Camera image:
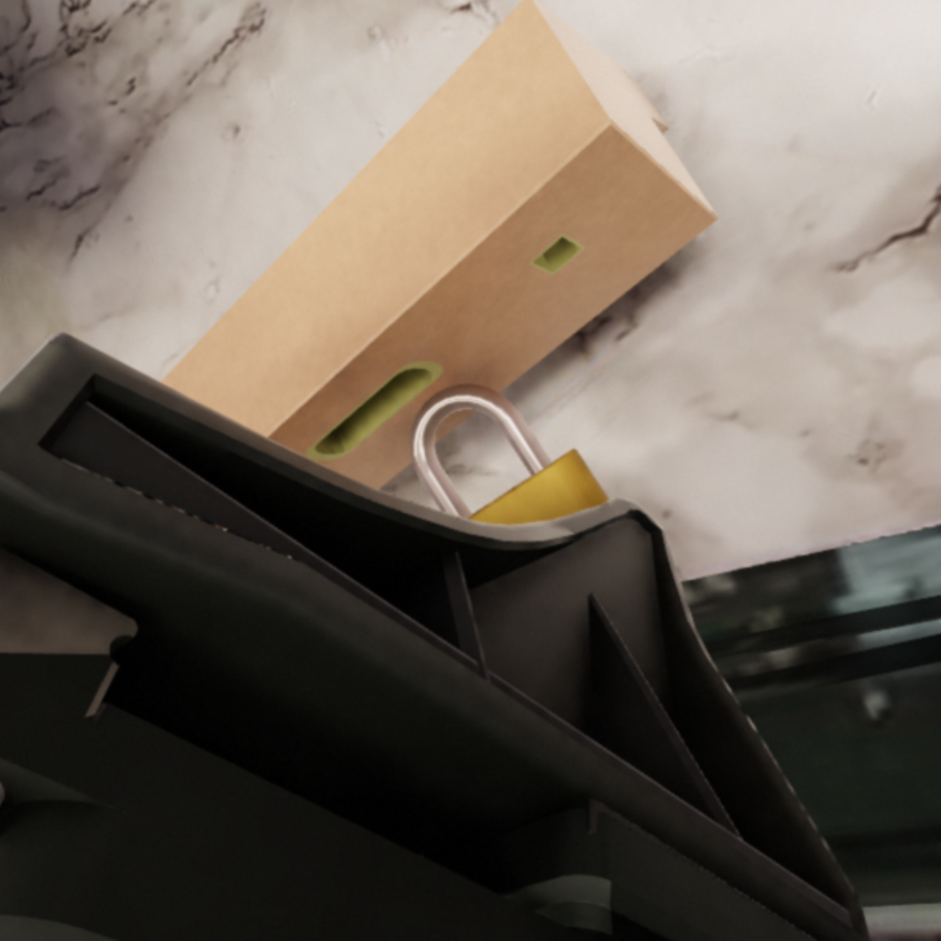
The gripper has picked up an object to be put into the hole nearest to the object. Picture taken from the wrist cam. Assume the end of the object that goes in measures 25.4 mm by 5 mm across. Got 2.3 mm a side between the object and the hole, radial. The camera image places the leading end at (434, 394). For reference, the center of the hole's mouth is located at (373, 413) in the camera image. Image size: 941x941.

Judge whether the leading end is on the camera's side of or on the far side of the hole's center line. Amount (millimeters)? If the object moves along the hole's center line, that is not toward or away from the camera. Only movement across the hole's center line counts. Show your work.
Leading end at (434, 394), hole at (373, 413)
Gap along the axis ≈ 0.2 mm
Pushed straight in, it lands at (434, 393)
Its miss has a component of 5.5 px away from the camera
Scale that way ≈ 2.3 px/mm
Offset = 5.5 / 2.3 = 2.4 mm
Final answer: Far side, 2.4 mm
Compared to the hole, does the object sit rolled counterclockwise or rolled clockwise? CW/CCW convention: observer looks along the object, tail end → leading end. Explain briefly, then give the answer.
Across its leading end, its midline runs from (412, 410) to (457, 378)
Matched to the hole, that would run from (414, 409) to (455, 378)
So it's rolled about 7° clockwise
Final answer: Clockwise
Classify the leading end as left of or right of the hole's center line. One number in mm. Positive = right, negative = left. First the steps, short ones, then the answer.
Leading end at (434, 394), hole at (373, 413)
Gap along the axis ≈ 0.2 mm
Pushed straight in, it lands at (434, 393)
Its miss has a component of 63.8 px right
Scale that way ≈ 5.1 px/mm
Offset = 63.8 / 5.1 = 12.5 mm
Final answer: 12.5
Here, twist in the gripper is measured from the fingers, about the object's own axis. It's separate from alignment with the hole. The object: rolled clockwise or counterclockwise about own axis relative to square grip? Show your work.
Across its leading end, its midline runs from (412, 410) to (457, 378)
Square in the fingers, that would run from (414, 409) to (455, 378)
So it's rolled about 9° clockwise
Final answer: Clockwise
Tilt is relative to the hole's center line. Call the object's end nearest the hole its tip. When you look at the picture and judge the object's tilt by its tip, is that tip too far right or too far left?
The tip is too far left.
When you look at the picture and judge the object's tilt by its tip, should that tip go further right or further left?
The tip should go further right.
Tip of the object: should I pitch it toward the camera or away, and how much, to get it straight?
Away, 19°
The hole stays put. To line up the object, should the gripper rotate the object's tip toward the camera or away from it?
Rotate the tip 19° away from the camera.
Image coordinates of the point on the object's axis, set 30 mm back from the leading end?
(517, 519)
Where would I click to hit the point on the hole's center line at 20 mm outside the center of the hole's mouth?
(411, 501)
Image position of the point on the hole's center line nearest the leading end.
(373, 414)
